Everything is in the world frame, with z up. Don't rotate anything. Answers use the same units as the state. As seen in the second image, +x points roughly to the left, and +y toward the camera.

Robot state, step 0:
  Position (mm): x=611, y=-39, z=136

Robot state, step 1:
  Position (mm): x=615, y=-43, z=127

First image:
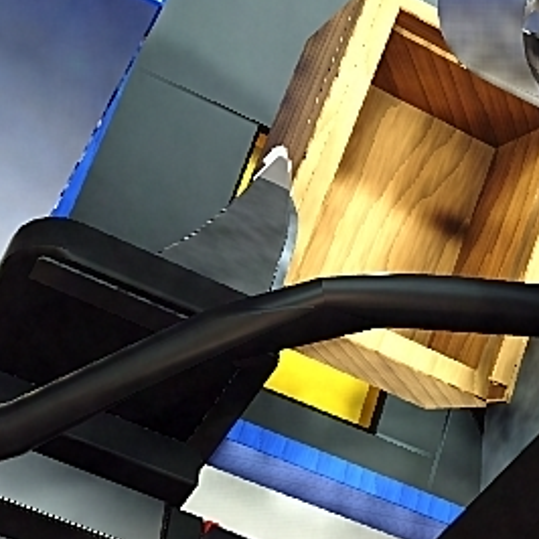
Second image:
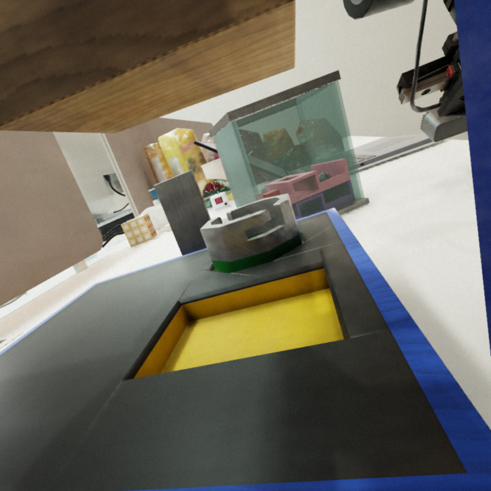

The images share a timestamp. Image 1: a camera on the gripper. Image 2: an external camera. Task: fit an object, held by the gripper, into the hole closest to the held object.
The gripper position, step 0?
x=611, y=-39, z=136
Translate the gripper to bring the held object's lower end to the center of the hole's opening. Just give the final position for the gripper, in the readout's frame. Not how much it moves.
x=617, y=-57, z=67
